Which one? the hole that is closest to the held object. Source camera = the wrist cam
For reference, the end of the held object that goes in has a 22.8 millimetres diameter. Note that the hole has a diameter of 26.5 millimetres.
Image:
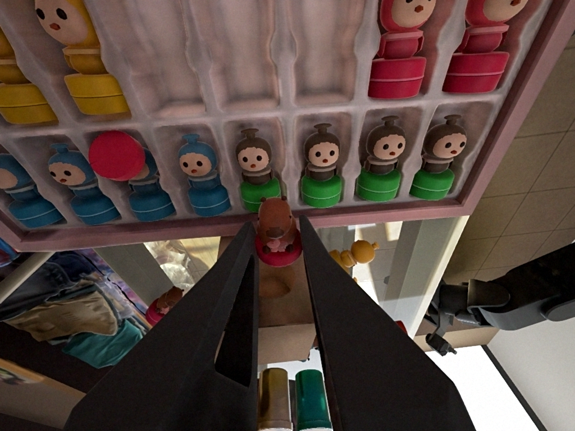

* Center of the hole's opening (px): [271, 276]
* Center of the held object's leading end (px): [279, 246]
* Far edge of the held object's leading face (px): [280, 228]
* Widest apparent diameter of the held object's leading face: 47 px
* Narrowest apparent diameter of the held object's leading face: 39 px
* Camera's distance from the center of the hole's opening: 12.6 cm
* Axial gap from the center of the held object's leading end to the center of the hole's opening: 23.0 mm
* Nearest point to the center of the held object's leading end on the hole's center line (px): [274, 246]
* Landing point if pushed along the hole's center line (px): [276, 276]

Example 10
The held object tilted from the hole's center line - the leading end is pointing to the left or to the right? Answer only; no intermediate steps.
Right

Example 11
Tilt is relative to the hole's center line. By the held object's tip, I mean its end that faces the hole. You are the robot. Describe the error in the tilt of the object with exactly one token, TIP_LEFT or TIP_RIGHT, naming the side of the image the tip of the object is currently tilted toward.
TIP_RIGHT

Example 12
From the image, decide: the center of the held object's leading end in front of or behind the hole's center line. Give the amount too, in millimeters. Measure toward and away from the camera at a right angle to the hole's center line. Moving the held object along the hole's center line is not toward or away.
Behind, 0.3 mm

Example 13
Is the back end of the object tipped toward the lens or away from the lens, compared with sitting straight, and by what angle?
Toward the lens, 11°

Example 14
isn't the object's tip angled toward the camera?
no
